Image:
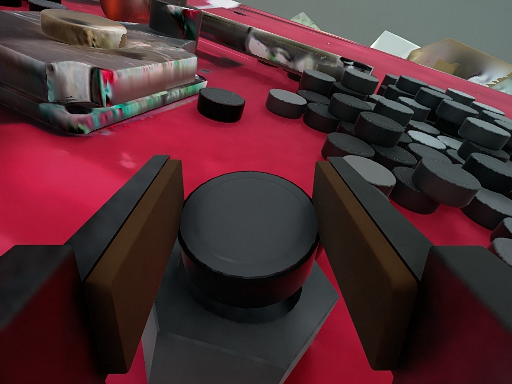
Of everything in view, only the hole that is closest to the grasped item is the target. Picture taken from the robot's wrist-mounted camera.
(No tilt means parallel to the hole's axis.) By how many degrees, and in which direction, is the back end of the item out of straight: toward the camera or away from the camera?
14°, toward the camera
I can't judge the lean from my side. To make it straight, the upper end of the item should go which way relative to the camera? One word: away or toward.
away
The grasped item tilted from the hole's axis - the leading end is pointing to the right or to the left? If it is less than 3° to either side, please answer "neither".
Right
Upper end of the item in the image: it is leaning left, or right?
left
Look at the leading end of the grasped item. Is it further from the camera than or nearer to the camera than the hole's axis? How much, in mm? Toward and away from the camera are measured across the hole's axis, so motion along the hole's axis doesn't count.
0 mm
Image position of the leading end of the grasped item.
[248, 250]
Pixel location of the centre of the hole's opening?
[241, 266]
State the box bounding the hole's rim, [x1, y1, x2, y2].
[177, 224, 302, 323]
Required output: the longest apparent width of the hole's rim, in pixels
129 px
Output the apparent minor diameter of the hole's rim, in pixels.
94 px
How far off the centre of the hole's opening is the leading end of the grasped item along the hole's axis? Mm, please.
6 mm
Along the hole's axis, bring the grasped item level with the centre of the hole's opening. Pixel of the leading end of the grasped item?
[243, 266]
